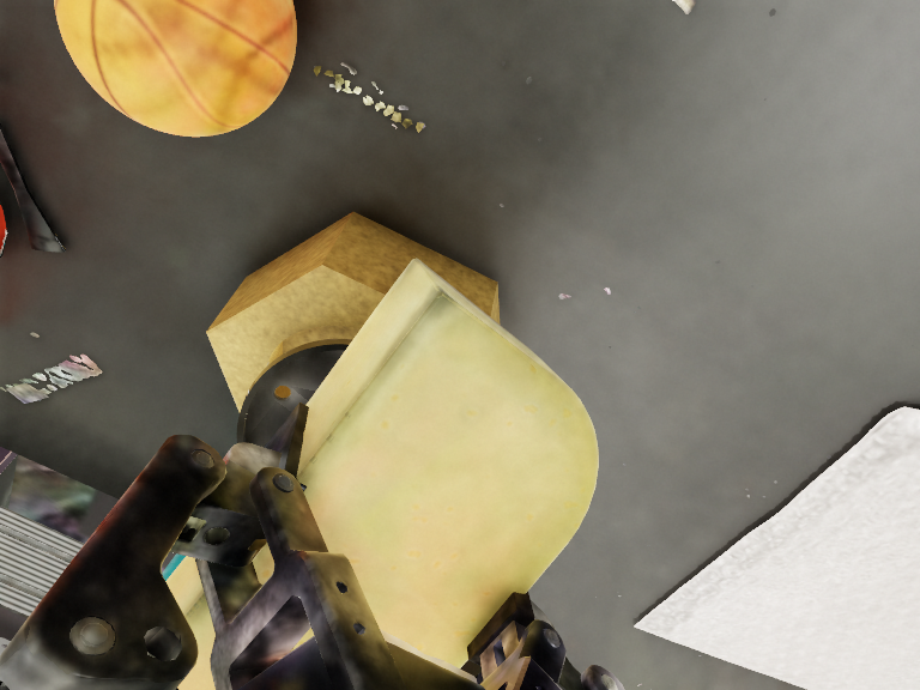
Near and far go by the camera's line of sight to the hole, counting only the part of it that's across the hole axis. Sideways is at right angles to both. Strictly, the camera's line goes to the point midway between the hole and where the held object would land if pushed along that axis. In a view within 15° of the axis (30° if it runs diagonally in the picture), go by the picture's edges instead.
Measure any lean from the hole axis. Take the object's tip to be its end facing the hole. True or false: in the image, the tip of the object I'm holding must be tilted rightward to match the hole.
True

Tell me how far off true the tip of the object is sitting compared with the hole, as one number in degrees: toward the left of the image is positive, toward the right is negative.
9°

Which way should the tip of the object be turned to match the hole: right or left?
Right

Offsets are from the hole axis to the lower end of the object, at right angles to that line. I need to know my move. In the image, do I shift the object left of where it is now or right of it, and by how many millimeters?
Right of it, 1.4 mm

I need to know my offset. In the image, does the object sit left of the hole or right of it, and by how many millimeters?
Left of it, 1.4 mm

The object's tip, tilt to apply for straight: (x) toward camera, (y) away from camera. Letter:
x

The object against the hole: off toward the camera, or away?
toward the camera

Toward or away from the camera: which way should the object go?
Away from the camera

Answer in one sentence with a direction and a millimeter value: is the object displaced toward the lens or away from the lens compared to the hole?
It is displaced 2.8 mm toward the lens.
